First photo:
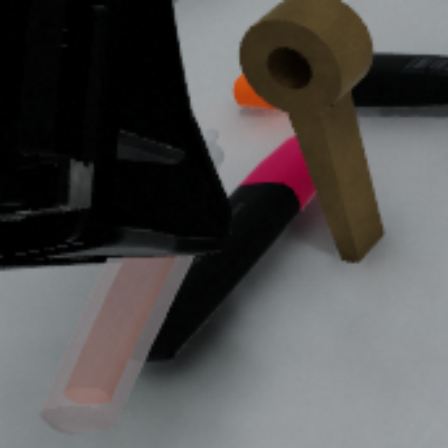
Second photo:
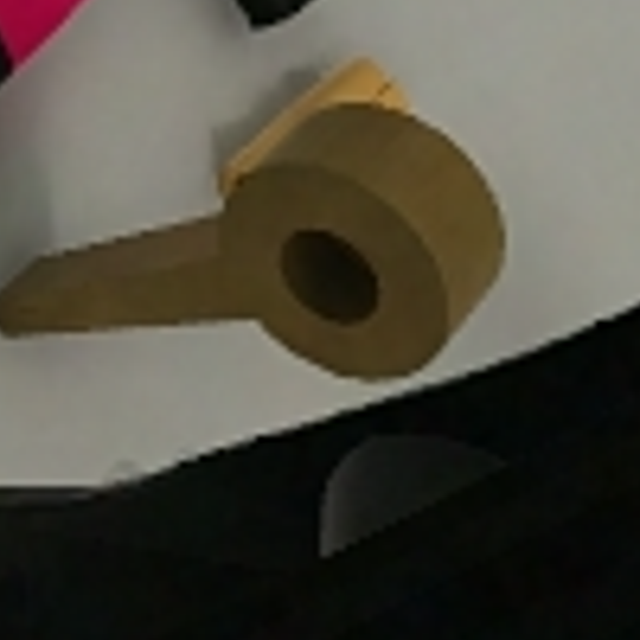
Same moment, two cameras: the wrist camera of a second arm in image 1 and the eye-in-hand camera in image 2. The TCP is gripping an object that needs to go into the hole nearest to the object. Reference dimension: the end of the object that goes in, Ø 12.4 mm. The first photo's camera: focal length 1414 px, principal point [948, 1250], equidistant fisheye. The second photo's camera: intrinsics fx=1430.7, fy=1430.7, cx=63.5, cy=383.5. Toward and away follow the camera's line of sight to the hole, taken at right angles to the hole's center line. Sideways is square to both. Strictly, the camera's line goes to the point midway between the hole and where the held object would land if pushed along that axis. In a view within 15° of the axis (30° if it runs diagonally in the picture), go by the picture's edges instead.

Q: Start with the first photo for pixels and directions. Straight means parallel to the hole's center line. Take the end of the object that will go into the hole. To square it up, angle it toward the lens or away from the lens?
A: Away from the lens
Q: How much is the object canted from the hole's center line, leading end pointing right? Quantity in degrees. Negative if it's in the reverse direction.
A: -16.5
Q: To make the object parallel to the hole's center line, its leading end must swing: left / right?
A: Right
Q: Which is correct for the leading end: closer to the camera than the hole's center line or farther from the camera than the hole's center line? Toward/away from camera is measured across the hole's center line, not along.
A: Closer
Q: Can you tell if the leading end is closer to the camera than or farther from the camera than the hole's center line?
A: Closer
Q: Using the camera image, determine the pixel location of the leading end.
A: [214, 130]
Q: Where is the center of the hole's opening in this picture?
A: [289, 68]
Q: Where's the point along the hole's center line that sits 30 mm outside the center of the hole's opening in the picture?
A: [223, 128]
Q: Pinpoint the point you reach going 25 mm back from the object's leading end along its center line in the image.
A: [175, 203]
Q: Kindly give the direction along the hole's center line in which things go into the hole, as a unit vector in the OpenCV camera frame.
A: [0.32, -0.92, 0.23]
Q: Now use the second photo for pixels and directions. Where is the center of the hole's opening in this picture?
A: [328, 277]
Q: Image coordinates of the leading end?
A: [201, 450]
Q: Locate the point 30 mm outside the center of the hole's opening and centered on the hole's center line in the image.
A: [201, 418]
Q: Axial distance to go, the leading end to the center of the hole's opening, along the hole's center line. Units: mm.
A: 34.5 mm
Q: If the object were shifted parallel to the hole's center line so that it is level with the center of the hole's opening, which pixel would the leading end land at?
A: [348, 283]
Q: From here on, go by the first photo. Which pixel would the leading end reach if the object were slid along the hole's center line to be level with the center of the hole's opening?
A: [290, 60]
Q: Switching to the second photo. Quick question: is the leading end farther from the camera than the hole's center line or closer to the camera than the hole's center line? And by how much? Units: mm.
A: 1.6 mm closer
